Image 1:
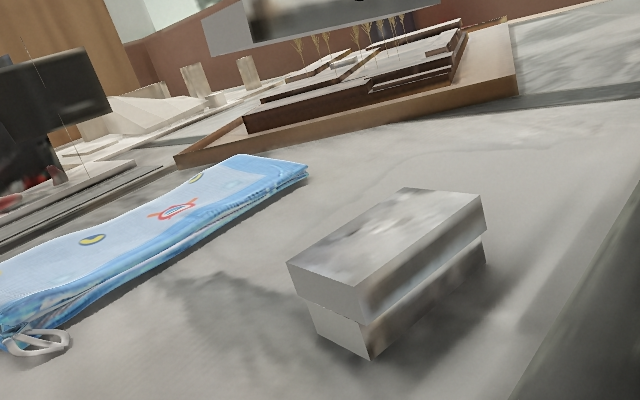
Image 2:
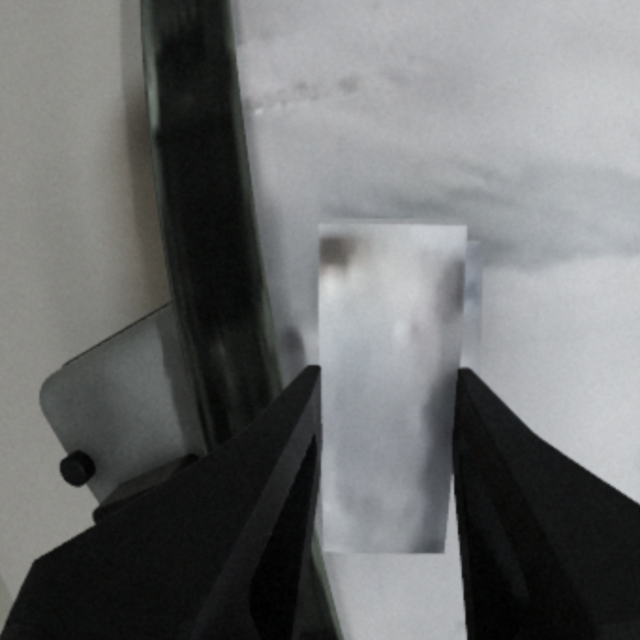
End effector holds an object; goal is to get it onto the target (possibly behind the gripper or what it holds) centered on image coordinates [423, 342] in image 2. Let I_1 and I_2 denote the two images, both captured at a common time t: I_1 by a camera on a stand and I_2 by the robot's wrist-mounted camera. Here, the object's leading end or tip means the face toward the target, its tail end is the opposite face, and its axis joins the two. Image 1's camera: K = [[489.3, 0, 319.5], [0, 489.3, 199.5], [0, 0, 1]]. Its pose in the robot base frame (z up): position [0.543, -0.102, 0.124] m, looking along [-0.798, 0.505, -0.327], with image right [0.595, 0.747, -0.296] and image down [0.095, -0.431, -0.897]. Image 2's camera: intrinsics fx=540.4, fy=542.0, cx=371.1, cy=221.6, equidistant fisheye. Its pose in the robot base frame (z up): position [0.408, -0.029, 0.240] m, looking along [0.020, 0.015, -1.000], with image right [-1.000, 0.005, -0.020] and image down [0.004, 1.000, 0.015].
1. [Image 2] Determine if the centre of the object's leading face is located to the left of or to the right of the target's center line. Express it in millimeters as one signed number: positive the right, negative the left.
-14.6
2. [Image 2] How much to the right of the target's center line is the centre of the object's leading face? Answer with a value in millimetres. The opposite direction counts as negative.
-14.6
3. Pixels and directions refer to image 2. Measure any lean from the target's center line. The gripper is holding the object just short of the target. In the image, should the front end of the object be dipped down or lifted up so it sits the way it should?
down
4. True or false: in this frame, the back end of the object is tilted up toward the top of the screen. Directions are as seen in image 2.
False
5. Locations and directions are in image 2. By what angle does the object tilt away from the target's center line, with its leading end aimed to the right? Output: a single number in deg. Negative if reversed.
0
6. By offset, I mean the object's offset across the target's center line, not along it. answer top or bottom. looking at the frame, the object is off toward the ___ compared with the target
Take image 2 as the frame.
top
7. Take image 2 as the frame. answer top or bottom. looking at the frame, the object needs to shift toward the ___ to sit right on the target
bottom
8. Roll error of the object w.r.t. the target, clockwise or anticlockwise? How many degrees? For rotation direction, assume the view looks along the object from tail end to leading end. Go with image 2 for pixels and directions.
1° clockwise
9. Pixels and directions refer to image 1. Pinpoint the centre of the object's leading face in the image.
(332, 28)
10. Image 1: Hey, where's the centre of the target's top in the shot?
(383, 228)
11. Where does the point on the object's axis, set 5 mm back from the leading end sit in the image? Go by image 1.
(328, 13)
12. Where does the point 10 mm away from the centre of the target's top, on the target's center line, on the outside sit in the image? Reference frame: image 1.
(377, 207)
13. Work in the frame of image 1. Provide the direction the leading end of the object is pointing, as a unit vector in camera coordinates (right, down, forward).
[0.23, 0.93, 0.29]
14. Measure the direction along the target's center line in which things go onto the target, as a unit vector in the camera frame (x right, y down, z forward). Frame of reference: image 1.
[0.30, 0.90, 0.33]
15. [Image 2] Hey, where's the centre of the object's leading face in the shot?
(388, 390)
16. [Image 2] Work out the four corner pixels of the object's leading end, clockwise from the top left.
(325, 217), (458, 219), (440, 525), (328, 523)
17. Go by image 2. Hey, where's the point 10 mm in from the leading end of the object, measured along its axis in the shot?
(388, 409)
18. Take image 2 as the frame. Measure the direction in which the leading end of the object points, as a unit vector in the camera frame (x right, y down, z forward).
[0.02, -0.10, 0.99]
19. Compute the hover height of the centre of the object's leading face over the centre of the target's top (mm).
84.6
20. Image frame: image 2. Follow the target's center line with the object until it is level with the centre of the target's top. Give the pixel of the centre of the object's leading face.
(386, 319)
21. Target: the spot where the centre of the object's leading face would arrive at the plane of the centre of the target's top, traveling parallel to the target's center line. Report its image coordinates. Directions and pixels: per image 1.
(393, 243)
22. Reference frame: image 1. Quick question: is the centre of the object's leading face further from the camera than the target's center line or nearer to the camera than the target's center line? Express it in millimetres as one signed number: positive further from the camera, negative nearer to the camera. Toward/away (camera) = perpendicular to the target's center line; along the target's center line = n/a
-17.0
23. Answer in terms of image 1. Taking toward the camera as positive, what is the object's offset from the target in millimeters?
17.0 mm
